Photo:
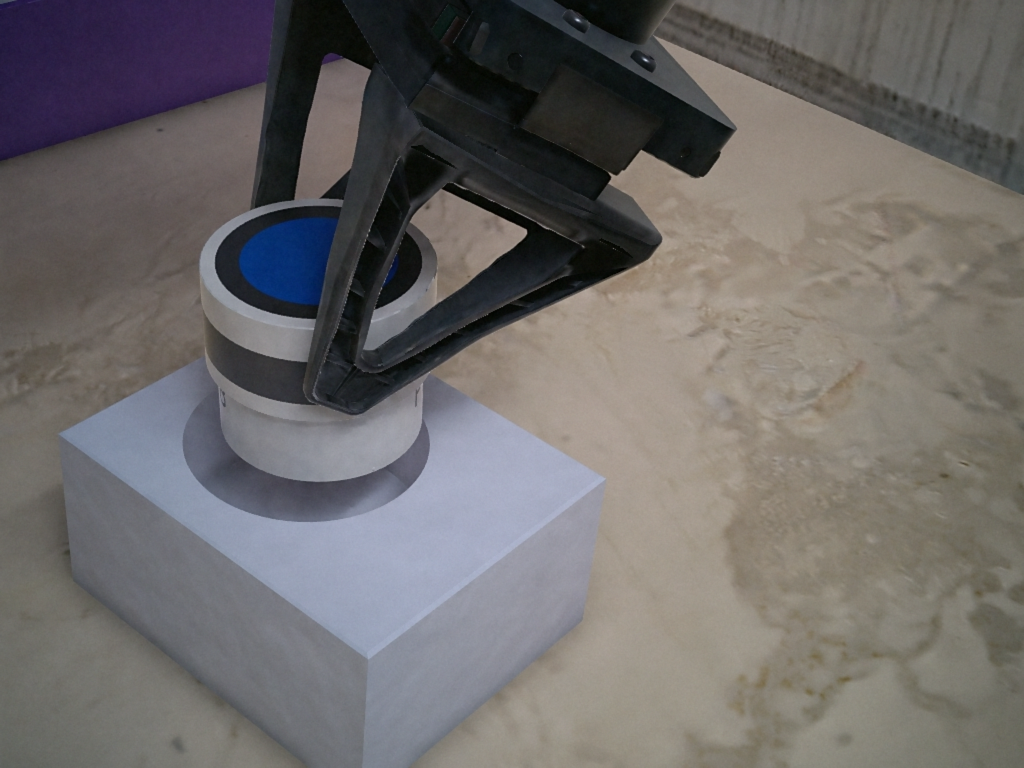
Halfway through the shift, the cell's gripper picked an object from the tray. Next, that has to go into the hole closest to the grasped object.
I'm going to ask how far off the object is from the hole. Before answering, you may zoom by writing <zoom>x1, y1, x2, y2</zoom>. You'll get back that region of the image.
<zoom>130, 160, 570, 600</zoom>
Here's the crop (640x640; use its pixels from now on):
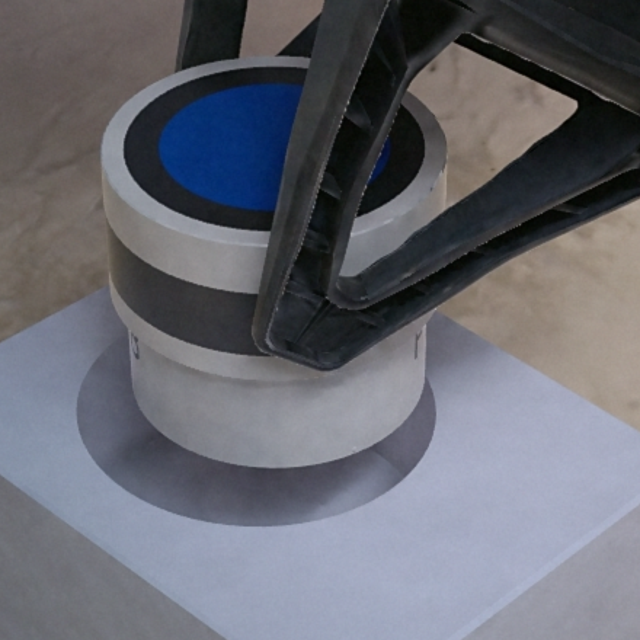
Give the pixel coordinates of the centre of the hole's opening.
x=258, y=405
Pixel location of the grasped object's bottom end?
x=279, y=374
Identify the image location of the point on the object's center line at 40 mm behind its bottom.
x=275, y=177
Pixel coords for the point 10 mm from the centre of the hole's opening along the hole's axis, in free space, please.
x=259, y=359
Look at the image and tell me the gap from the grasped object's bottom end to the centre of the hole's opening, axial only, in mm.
2.5 mm
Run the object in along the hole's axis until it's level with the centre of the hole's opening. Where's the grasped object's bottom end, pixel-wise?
x=279, y=385
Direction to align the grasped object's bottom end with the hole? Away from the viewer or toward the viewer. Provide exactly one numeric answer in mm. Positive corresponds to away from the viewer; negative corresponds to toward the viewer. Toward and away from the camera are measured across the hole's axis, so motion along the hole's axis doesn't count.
-5.4
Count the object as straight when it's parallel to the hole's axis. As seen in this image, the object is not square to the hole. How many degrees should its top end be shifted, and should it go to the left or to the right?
2.0 degrees, to the right
